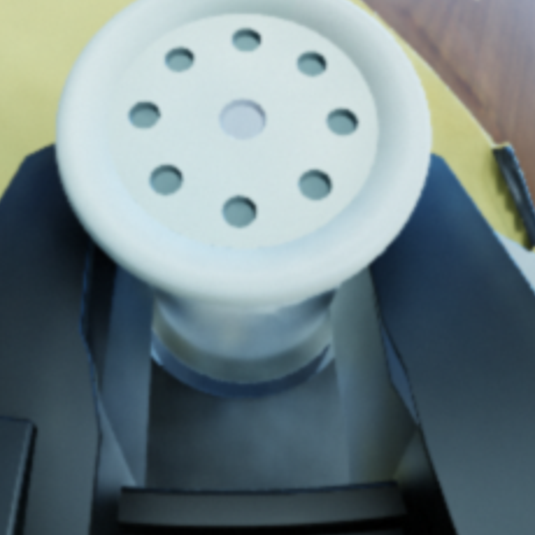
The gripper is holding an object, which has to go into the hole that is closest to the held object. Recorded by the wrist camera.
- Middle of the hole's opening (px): (242,286)
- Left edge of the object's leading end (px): (141,277)
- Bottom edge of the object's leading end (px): (242,383)
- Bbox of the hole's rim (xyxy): [128, 183, 357, 397]
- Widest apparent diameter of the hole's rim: 229 px
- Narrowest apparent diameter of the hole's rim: 215 px
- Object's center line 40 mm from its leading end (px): (243,164)
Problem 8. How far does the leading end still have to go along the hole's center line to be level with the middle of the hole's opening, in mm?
Can't tell exactly from nearly end-on: roughly 0 to 7 mm. A side view would help.
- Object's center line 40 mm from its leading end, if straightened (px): (253,179)
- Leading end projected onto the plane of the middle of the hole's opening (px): (244,284)
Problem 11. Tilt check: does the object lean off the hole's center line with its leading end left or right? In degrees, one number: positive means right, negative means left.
1
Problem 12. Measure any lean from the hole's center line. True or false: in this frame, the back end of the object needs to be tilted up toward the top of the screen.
False
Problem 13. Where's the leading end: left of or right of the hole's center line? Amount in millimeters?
Right, 0.3 mm
